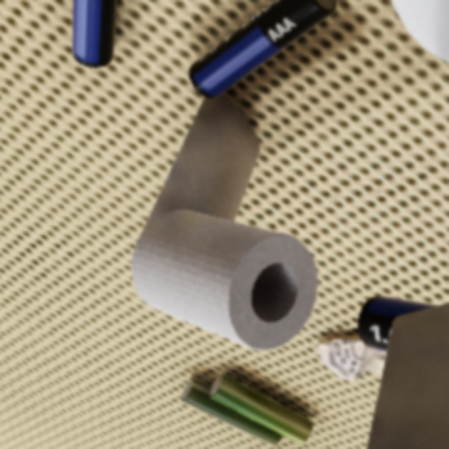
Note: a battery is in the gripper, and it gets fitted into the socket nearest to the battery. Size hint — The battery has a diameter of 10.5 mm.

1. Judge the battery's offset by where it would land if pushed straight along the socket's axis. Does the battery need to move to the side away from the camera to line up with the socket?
No
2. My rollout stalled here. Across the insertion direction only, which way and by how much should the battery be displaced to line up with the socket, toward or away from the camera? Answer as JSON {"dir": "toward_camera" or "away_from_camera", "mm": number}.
{"dir": "toward_camera", "mm": 9}
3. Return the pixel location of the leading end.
(373, 321)
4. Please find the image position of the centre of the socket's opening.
(275, 292)
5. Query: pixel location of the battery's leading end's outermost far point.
(389, 326)
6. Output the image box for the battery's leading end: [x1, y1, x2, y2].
[355, 294, 390, 347]
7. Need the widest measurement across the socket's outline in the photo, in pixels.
61 px
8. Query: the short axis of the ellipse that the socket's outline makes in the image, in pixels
45 px
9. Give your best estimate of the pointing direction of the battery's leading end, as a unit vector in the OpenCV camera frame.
[-0.70, -0.06, 0.71]
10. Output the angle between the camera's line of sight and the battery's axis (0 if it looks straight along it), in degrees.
49°
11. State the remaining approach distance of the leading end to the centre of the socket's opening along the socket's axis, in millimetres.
20 mm
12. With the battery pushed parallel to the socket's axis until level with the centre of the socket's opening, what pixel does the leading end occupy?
(304, 299)
